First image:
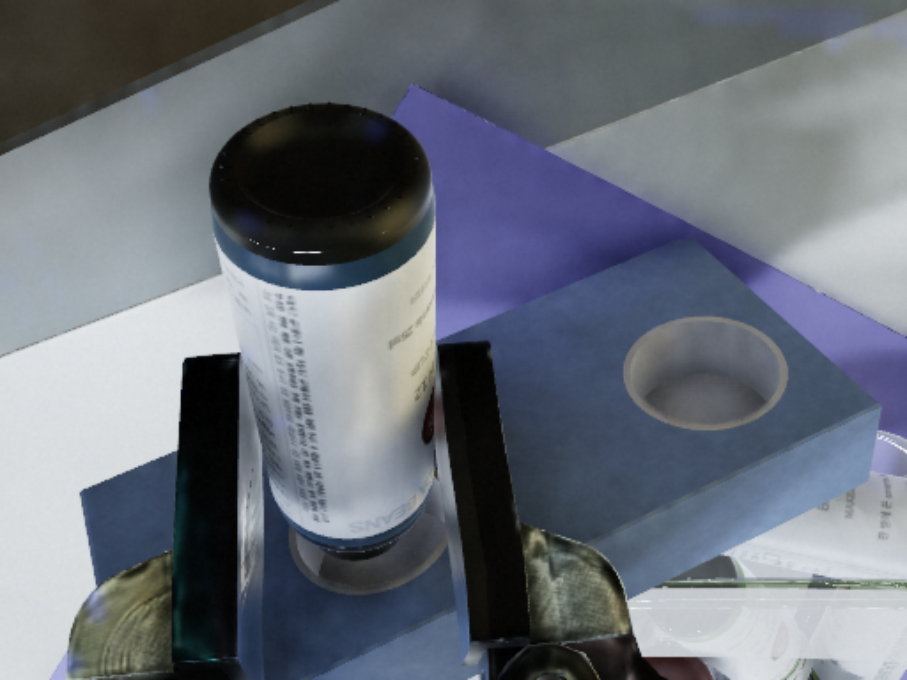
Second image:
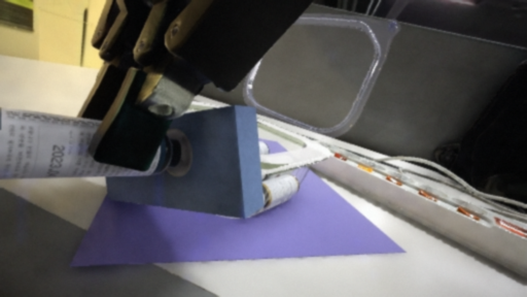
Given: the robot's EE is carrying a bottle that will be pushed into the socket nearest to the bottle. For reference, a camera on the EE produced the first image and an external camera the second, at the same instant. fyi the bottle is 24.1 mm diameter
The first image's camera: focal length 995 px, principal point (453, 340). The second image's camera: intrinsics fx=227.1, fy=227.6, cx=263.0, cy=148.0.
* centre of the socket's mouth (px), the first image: (372, 520)
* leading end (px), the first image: (357, 514)
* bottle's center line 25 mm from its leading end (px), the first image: (347, 420)
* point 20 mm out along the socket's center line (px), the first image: (342, 437)
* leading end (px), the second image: (172, 152)
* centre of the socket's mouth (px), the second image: (175, 152)
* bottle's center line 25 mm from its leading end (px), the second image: (123, 150)
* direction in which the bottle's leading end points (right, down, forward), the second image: [0.60, 0.07, 0.80]
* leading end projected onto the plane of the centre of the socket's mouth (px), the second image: (177, 152)
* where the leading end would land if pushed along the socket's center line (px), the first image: (361, 526)
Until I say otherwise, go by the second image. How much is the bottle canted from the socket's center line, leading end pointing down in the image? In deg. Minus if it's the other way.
+11
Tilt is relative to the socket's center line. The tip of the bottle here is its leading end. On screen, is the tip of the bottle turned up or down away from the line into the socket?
down
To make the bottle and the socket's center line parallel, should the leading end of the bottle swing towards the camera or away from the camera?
away
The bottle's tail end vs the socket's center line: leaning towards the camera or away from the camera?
away
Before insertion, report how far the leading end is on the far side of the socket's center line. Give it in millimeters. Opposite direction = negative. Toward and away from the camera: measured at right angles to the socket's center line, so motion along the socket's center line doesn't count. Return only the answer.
-1.9
